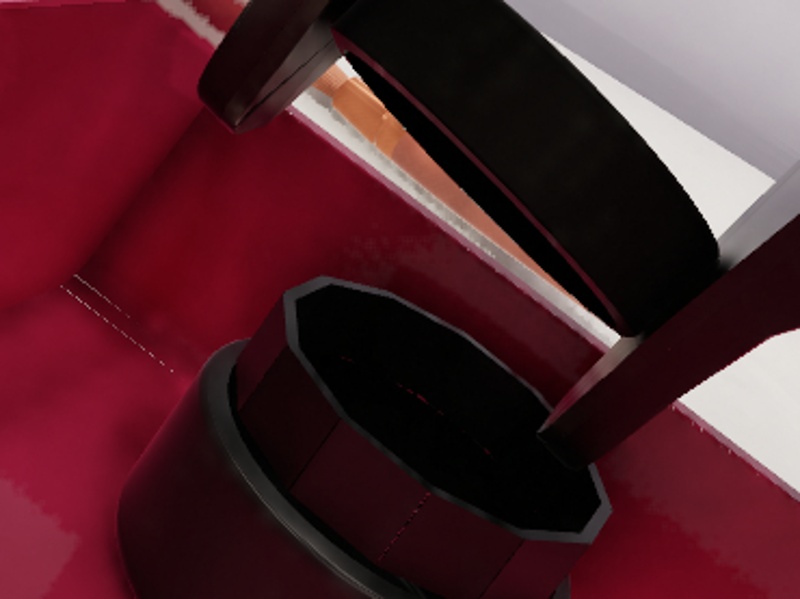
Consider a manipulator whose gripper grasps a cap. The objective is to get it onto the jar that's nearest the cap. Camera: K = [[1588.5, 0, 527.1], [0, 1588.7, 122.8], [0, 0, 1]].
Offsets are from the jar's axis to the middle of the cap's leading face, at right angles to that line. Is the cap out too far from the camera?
Yes
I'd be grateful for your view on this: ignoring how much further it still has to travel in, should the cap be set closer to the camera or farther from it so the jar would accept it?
closer
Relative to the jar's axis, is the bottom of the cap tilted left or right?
left
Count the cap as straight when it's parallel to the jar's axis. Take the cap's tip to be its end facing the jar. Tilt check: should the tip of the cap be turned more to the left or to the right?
right
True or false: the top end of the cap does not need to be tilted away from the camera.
True
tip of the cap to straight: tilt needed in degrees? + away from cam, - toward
+19°
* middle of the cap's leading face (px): (478, 189)
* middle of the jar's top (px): (450, 402)
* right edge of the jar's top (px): (610, 521)
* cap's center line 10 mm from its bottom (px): (544, 125)
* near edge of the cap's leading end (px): (493, 179)
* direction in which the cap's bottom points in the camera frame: [-0.71, 0.69, -0.12]
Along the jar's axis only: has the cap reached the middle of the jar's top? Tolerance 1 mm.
no
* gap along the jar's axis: 18.2 mm
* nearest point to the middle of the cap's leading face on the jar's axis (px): (550, 267)
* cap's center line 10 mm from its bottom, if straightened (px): (531, 115)
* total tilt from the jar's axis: 21°
